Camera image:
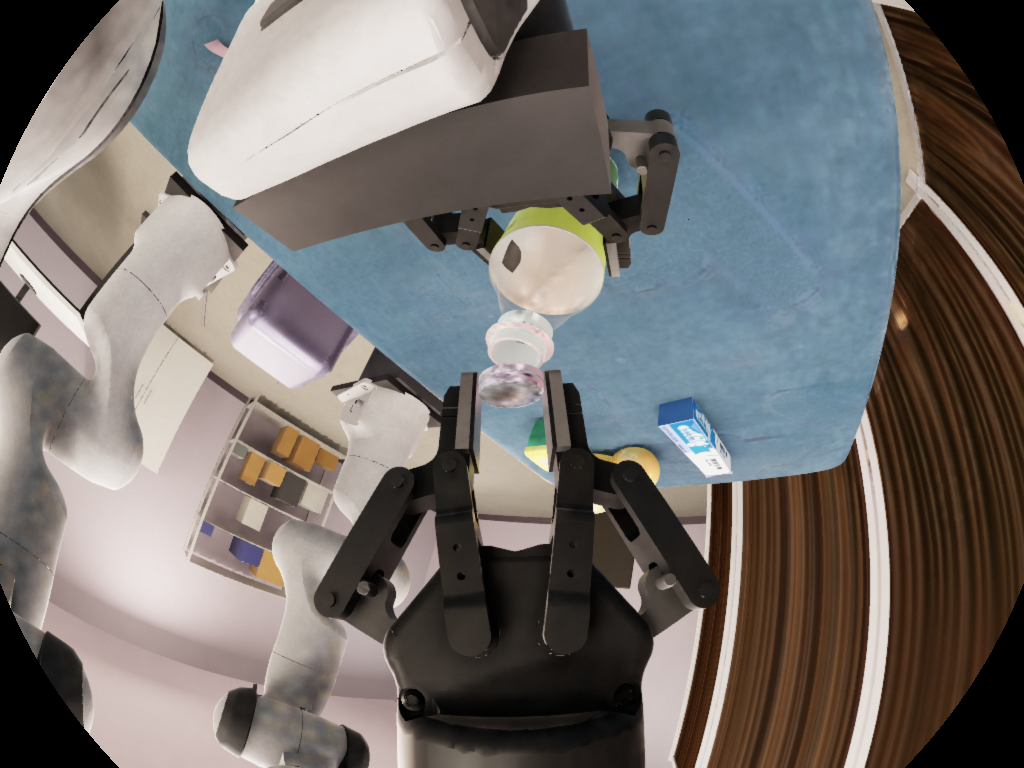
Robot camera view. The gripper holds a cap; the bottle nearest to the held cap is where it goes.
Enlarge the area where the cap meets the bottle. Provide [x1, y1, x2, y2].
[470, 310, 590, 430]
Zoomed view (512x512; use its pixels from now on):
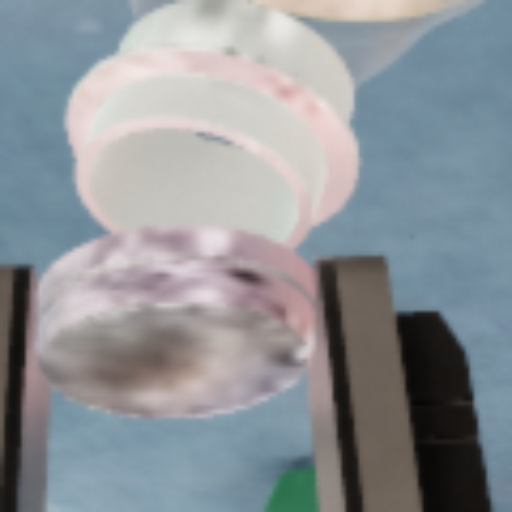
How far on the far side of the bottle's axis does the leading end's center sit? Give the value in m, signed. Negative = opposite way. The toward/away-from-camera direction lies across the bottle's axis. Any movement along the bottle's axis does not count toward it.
0.0038
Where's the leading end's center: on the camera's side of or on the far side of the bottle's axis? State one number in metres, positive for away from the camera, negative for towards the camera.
0.0038
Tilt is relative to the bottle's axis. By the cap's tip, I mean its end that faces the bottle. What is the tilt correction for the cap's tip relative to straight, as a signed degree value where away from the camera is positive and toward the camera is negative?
+3°
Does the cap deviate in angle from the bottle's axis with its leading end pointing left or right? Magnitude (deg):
15 deg left
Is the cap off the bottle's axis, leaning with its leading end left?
Yes
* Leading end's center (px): x=177, y=294
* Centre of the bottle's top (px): x=192, y=199
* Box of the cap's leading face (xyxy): [37, 223, 317, 354]
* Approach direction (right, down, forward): [0.22, -0.82, 0.52]
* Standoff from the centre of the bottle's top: 0.0090 m
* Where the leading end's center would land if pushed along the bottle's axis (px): x=196, y=223
